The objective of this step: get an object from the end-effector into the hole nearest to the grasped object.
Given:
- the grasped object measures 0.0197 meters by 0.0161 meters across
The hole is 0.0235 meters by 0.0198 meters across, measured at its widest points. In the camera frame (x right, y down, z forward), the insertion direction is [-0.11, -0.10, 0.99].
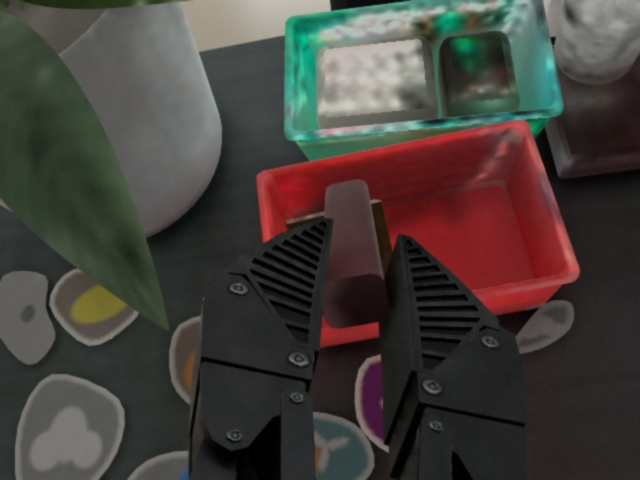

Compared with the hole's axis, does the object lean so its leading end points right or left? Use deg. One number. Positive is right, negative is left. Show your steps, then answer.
Leading end at (348, 197)
50 mm back along its center line: (350, 233)
If it were straight, that would be at (367, 202)
The difference has a component of 16.4 px left
At about 2.54 px/mm, that's 16.4 / 2.54 = 6.5 mm
Its rear end leans asin(6.5 / 50) = 7° that way, so its leading end points right
Final answer: 7
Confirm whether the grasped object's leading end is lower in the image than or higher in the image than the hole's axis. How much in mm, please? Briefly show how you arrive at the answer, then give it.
Leading end at (348, 197), hole at (355, 246)
Gap along the axis ≈ 5.0 mm
Pushed straight in, it lands at (346, 197)
Its miss has a component of 49.2 px up in the image
Scale that way ≈ 2.09 px/mm
Offset = 49.2 / 2.09 = 23.5 mm
Final answer: Higher, 23.5 mm
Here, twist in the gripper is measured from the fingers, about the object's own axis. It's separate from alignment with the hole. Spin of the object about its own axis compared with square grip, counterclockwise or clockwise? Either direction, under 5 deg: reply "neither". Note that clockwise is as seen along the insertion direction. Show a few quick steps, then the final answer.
Across its leading end, its midline runs from (327, 201) to (369, 194)
Square in the fingers, that would run from (327, 193) to (368, 202)
So it's rolled about 24° counterclockwise
Final answer: Counterclockwise
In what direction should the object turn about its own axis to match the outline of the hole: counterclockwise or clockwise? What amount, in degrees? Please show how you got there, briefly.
Across its leading end, its midline runs from (327, 201) to (369, 194)
Matched to the hole, that would run from (327, 202) to (369, 193)
So it's rolled about 1° clockwise
Final answer: Counterclockwise, 1 deg
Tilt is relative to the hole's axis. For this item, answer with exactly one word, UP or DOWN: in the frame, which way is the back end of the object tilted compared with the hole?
DOWN
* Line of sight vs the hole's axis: 11 deg
